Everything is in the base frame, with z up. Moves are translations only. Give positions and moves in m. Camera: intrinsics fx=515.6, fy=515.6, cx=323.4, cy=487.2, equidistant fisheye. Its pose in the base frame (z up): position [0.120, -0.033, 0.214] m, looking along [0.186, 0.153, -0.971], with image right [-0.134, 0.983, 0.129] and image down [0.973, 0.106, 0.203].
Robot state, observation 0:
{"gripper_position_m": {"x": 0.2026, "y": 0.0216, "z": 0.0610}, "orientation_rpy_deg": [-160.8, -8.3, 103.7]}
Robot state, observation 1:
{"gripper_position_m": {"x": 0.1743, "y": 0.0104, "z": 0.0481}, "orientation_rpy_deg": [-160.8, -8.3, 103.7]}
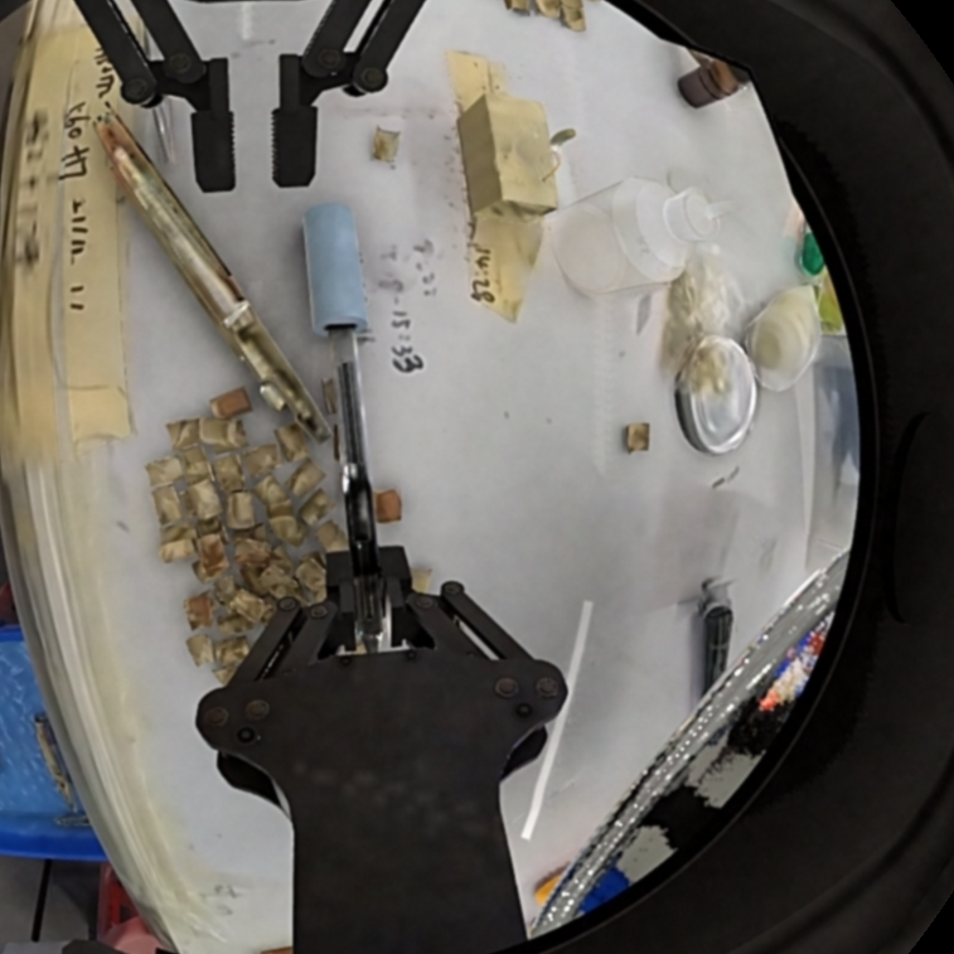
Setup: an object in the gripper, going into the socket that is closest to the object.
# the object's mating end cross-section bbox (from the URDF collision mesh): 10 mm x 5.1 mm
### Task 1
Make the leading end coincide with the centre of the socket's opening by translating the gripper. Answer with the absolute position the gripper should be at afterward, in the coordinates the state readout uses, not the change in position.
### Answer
{"x": 0.1729, "y": 0.0095, "z": 0.0498}
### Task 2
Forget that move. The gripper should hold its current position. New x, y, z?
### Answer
{"x": 0.1743, "y": 0.0104, "z": 0.0481}
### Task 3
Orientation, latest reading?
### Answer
[-160.8, -8.3, 103.7]
